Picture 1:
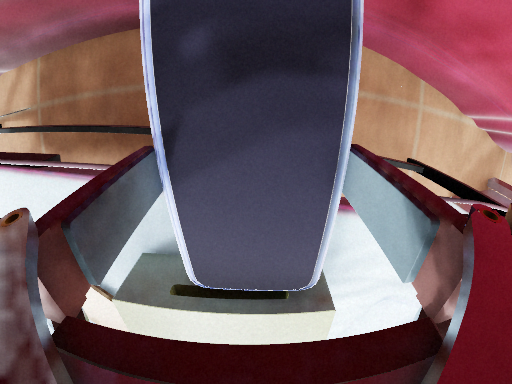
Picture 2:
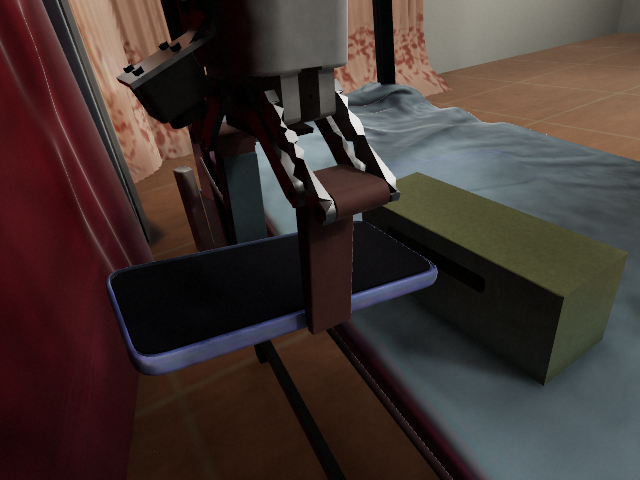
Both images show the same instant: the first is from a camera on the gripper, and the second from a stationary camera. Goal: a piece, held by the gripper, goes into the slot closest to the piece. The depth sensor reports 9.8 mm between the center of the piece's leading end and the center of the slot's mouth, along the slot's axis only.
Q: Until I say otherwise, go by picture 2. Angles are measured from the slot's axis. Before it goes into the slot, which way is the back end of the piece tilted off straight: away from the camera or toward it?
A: The back end is tilted 6° toward the camera.
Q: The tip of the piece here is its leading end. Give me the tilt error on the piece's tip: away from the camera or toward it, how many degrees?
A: Away from the camera, 6°
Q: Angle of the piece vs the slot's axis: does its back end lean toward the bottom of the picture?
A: No
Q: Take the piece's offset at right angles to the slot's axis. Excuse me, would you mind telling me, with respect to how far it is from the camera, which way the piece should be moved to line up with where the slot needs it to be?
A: Nearer the camera
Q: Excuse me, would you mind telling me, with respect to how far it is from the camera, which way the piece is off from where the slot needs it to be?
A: Too far from the camera
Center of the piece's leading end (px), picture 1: (253, 286)
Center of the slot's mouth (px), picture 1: (227, 292)
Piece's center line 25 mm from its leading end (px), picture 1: (252, 260)
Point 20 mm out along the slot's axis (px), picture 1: (224, 270)
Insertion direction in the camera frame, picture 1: [0.02, 0.93, 0.37]
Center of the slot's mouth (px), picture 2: (430, 256)
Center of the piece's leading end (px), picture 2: (398, 246)
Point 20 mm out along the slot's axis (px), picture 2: (405, 269)
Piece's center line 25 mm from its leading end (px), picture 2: (366, 255)
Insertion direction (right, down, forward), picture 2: [0.83, -0.36, 0.42]
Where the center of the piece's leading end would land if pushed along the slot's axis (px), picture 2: (410, 241)
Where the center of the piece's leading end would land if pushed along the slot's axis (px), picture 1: (253, 296)
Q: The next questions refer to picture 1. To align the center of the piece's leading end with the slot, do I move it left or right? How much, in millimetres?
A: 16.6 mm left
